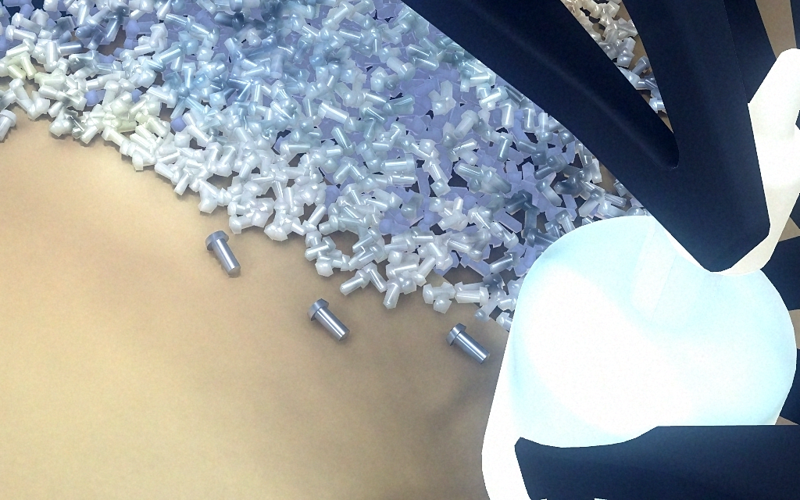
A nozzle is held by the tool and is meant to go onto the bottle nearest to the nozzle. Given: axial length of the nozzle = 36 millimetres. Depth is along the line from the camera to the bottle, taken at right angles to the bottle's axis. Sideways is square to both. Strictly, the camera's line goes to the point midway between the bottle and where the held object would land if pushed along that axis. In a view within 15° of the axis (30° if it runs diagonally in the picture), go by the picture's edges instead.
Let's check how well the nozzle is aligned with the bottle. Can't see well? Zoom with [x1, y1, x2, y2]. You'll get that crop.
[450, 10, 800, 360]
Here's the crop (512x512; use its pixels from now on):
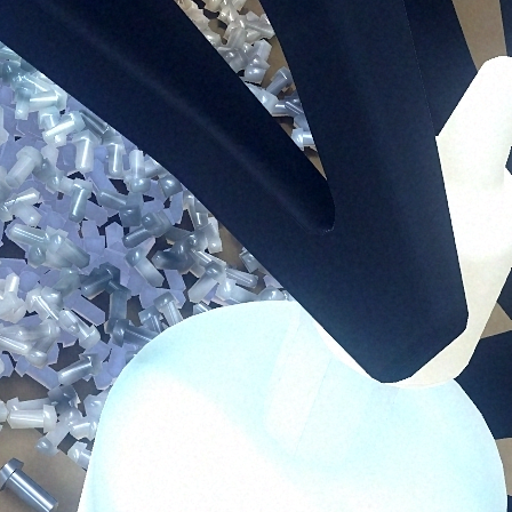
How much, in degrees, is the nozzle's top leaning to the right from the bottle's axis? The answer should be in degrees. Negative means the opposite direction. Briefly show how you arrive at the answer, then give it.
Lower end at (392, 323)
30 mm back along its center line: (496, 118)
If it were straight, that would be at (469, 125)
The difference has a component of 22.7 px to the right
At about 10.73 px/mm, that's 22.7 / 10.73 = 2.1 mm
Its top leans asin(2.1 / 30) = 4° that way, so its lower end points to the left
Final answer: 4
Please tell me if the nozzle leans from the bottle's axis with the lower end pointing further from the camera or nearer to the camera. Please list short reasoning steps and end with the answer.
If it were straight, the nozzle would be seen about 42° from end-on
It's seen about 46° from end-on
Its top leans 46 - 42 = 4° further from the camera, so its lower end points nearer to the camera
Final answer: nearer
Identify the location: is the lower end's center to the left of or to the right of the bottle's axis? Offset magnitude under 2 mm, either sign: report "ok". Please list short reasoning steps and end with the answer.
Lower end at (392, 323), bottle at (359, 318)
Gap along the axis ≈ 1.9 mm
Pushed straight on, it lands at (388, 335)
Its miss has a component of 33.3 px to the right
Scale that way ≈ 9.87 px/mm
Offset = 33.3 / 9.87 = 3.4 mm
Final answer: right
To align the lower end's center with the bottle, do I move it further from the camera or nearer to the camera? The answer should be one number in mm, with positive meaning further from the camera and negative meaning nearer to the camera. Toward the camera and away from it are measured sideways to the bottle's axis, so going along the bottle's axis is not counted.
0.8
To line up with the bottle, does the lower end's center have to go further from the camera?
yes
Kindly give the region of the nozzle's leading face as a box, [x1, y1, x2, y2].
[312, 261, 472, 388]
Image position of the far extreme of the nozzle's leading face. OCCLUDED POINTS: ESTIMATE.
(412, 270)
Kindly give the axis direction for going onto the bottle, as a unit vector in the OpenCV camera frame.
[-0.12, 0.61, 0.78]
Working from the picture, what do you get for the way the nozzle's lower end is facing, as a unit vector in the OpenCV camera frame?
[-0.22, 0.64, 0.74]
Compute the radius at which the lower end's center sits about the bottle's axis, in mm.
3.5 mm
